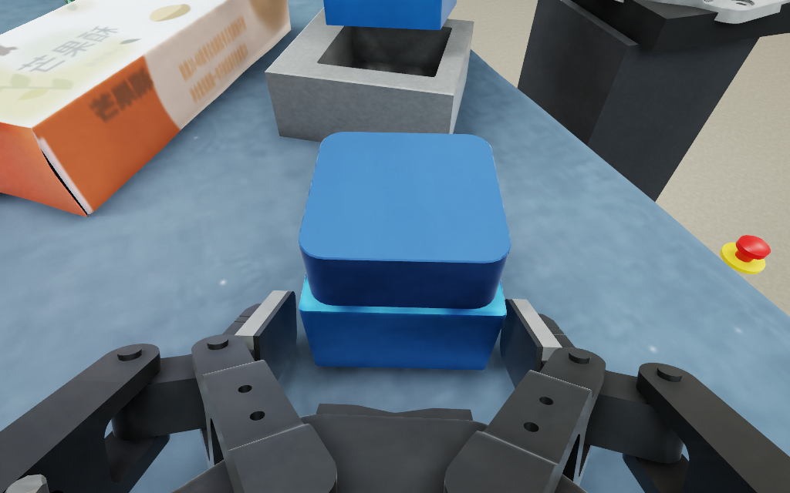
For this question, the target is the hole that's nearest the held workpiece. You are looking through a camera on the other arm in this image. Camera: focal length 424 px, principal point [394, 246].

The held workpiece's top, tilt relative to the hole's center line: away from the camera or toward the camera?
Away
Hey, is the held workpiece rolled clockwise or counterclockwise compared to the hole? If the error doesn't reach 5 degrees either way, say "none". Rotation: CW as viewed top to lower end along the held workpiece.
none
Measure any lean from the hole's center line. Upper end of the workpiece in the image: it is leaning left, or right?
left
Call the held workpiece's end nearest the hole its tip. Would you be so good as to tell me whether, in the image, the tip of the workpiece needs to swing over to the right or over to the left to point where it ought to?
It needs to swing 1.5° over to the left.
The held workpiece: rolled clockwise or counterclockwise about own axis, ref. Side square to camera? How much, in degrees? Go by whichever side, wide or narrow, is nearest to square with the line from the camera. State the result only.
Clockwise, 14.4 degrees
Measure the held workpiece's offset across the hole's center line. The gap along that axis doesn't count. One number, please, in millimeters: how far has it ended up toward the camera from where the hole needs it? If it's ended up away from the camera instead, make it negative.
-20.8 mm
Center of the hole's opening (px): [388, 44]
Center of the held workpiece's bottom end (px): [395, 13]
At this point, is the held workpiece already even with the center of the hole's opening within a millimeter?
No
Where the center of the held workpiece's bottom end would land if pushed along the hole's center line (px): [395, 29]
